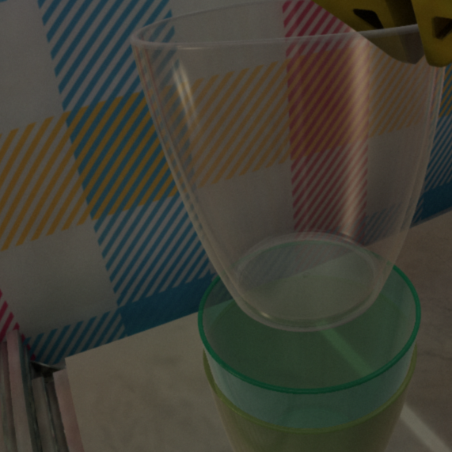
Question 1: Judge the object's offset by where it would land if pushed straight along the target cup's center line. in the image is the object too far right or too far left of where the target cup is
too far left
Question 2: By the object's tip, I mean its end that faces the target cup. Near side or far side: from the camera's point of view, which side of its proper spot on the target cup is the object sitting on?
Near side
